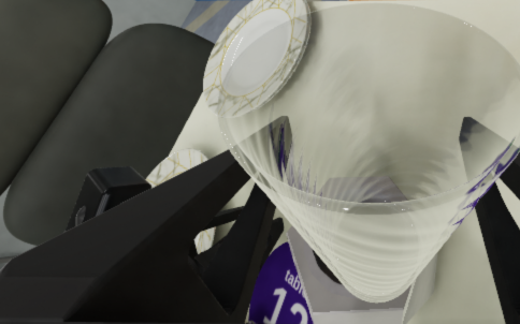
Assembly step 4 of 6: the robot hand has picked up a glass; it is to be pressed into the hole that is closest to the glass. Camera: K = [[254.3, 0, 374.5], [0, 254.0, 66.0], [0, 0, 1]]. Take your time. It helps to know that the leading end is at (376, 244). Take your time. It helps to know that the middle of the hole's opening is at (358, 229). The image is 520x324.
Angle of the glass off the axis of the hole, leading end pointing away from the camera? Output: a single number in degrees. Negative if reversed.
9.1
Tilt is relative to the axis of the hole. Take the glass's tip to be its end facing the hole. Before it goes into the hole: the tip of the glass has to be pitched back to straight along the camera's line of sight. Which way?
Toward the lens
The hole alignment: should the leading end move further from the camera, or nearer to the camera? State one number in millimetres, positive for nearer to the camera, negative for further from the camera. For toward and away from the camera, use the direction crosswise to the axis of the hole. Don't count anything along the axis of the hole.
-13.2
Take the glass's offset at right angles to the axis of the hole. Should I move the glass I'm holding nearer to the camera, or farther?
I should move it farther.
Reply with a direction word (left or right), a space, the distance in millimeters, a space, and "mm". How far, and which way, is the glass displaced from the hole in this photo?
right 12.1 mm
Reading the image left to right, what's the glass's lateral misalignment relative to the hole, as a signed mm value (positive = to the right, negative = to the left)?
+12.1 mm
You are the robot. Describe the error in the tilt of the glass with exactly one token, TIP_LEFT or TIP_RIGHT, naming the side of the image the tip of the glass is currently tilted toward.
TIP_RIGHT
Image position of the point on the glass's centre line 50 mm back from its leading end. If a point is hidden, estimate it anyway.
(376, 210)
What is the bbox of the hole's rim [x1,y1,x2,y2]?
[311, 188, 405, 287]
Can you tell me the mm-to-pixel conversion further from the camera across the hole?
1.5
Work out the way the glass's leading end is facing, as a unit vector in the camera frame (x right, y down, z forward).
[0.01, 0.79, 0.61]
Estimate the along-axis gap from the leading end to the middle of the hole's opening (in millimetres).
7.3 mm
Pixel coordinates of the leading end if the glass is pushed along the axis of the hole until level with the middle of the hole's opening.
(376, 250)
